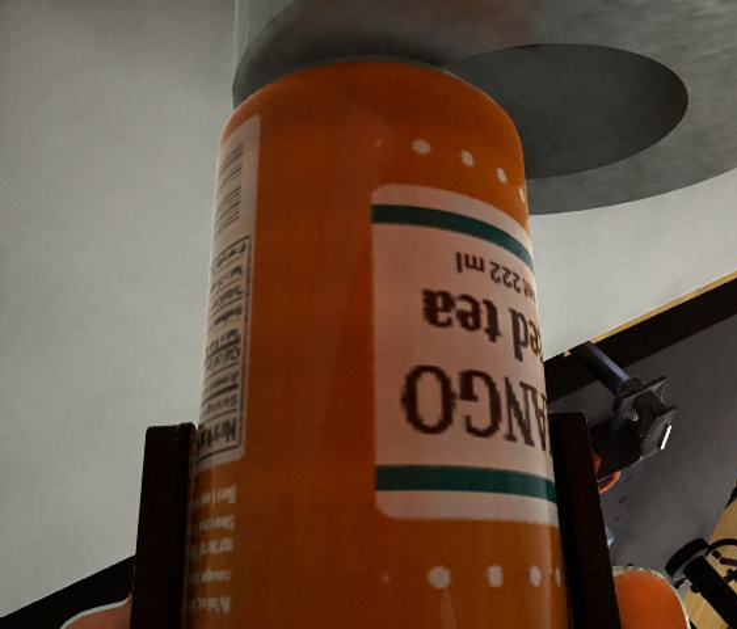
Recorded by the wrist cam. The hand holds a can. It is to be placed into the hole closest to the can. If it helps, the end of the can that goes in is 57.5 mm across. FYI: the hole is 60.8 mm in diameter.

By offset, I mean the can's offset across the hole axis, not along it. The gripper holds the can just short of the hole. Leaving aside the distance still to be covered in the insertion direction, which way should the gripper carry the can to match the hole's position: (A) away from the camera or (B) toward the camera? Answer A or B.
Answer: A
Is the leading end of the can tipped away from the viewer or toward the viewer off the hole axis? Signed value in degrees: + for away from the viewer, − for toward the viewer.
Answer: 10
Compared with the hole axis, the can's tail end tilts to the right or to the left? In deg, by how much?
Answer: Right, 1°
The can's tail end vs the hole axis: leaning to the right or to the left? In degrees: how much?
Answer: Right, 1°
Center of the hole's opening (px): (530, 124)
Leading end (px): (371, 136)
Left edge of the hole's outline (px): (382, 130)
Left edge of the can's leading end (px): (248, 143)
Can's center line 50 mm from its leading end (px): (374, 383)
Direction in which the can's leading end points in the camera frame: [-0.03, -0.93, 0.36]
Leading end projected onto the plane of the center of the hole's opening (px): (371, 114)
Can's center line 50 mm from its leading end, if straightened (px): (373, 392)
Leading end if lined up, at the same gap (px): (531, 145)
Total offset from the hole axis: 32.6 mm
